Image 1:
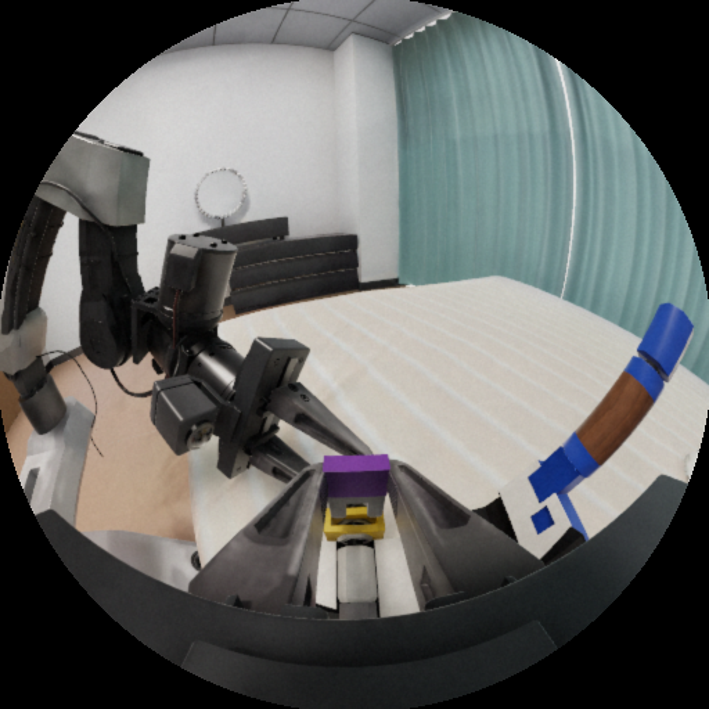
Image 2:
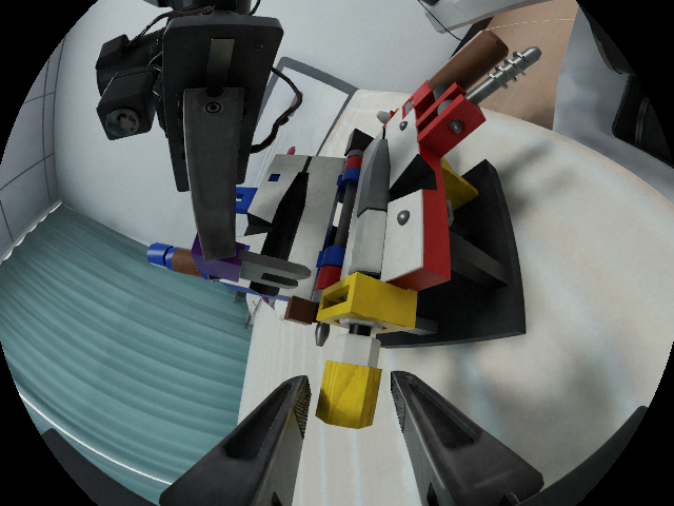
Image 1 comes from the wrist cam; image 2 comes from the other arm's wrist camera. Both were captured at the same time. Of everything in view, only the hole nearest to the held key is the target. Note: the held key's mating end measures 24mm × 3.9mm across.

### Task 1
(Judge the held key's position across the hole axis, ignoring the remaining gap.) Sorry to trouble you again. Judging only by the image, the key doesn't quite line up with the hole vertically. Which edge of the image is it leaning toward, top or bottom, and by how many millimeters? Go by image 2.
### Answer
Top, 2.9 mm
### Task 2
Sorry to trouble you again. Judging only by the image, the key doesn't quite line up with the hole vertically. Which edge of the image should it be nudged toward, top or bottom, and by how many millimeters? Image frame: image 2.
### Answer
Bottom, 2.9 mm
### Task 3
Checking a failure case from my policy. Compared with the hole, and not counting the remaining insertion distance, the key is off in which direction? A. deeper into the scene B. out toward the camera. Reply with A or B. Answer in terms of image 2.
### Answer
A
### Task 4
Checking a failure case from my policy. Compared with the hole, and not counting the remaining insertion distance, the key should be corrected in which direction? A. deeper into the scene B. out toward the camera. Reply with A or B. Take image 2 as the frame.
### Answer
B
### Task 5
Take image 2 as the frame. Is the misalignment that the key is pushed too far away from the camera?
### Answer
Yes
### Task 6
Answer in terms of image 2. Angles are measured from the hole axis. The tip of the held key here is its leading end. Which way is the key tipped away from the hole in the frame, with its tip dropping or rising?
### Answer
rising
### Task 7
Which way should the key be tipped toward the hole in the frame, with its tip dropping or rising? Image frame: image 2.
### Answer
dropping
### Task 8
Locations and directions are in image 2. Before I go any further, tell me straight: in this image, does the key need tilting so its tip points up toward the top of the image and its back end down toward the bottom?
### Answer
No
